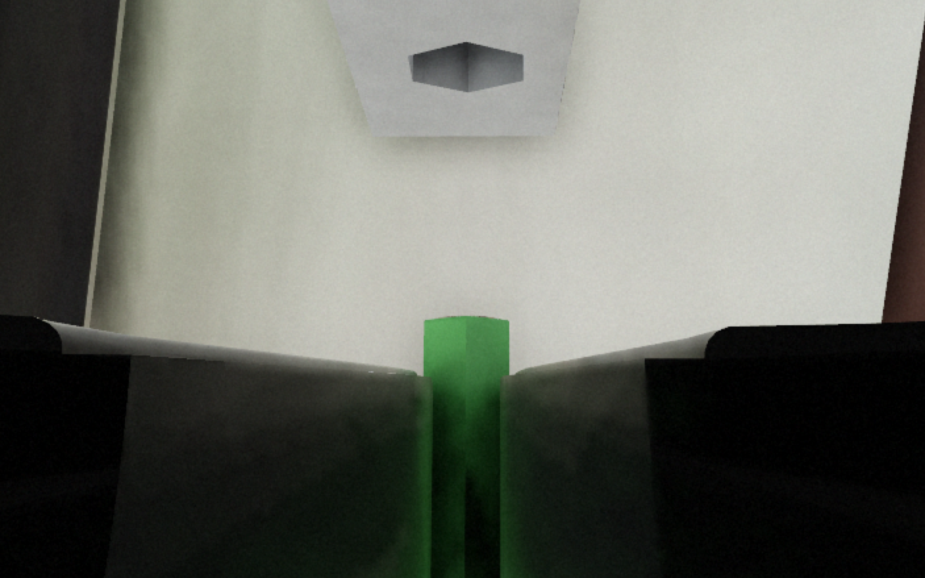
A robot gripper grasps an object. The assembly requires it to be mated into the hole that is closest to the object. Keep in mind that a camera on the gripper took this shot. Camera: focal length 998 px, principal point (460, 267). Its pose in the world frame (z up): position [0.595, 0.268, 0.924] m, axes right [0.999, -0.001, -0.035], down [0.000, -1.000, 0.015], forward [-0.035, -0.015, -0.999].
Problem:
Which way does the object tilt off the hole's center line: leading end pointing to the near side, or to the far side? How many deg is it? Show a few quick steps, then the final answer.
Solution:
If it were straight, the object would be seen about 81° from end-on
It's seen about 80° from end-on
Its tail end leans 81 - 80 = 1° to the near side, so its leading end points to the far side
=> far side, 1°

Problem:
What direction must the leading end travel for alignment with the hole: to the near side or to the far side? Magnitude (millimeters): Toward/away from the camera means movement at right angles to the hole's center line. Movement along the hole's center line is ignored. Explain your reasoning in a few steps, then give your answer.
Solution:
Leading end at (467, 321), hole at (467, 68)
Gap along the axis ≈ 22.7 mm
Pushed straight in, it lands at (468, 60)
Its miss has a component of 8.1 px to the near side
Scale that way ≈ 4.69 px/mm
Offset = 8.1 / 4.69 = 1.7 mm
=> far side, 1.7 mm

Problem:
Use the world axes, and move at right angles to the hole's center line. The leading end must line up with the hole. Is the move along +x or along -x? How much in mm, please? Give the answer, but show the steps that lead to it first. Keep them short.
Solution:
Move right ≈ -0.1 mm, along [1.00, -0.01, -0.03]
Move to the far side ≈ 1.7 mm, along [-0.03, -0.22, -0.97]
x: -0.1 × 1.0 + 1.7 × -0.03 = -0.2 mm
=> -x, 0.2 mm

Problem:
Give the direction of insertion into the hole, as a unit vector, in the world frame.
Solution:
[0.00, 0.97, -0.22]

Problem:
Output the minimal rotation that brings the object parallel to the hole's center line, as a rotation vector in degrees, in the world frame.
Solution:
[1, 0, 0]

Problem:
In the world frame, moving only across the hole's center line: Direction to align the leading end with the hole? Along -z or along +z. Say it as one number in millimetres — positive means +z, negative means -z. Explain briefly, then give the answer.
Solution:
Move right ≈ -0.1 mm, along [1.00, -0.01, -0.03]
Move to the far side ≈ 1.7 mm, along [-0.03, -0.22, -0.97]
z: -0.1 × -0.03 + 1.7 × -0.97 = -1.6 mm
=> -1.6
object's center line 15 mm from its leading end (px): (466, 512)
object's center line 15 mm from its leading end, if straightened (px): (466, 512)
